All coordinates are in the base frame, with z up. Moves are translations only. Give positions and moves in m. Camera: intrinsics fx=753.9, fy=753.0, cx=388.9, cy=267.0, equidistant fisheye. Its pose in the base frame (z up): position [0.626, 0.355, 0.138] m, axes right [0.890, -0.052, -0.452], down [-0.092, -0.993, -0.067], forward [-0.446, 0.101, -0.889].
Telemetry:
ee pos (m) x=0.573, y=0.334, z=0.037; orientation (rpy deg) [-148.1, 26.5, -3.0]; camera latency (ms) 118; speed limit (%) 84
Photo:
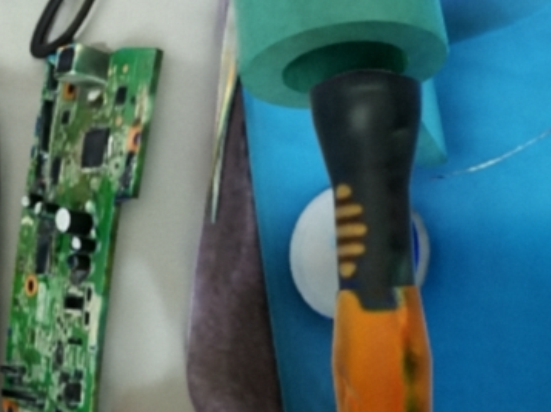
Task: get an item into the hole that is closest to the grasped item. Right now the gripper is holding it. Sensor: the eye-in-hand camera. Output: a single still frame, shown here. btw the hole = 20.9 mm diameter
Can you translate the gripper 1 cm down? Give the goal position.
x=0.573, y=0.334, z=0.027
